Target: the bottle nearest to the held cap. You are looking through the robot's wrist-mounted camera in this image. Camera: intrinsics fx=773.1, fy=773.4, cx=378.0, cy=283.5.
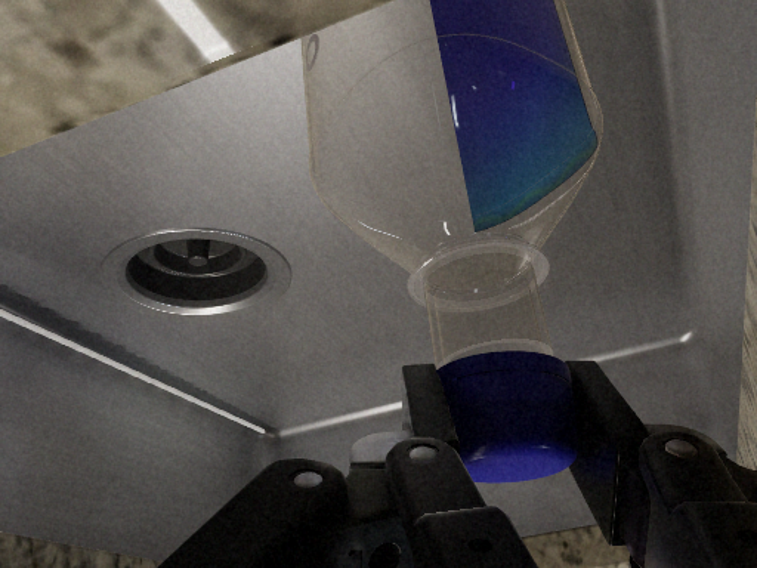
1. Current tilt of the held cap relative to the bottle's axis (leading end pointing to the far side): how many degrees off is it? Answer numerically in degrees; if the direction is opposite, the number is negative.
0
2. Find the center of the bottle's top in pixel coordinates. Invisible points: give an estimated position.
(494, 363)
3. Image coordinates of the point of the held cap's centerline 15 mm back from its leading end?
(505, 445)
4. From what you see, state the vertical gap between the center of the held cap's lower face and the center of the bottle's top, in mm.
2.5 mm
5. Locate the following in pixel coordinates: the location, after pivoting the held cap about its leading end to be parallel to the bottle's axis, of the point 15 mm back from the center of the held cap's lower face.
(511, 445)
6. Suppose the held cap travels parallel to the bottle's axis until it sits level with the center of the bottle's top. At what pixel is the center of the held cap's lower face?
(496, 366)
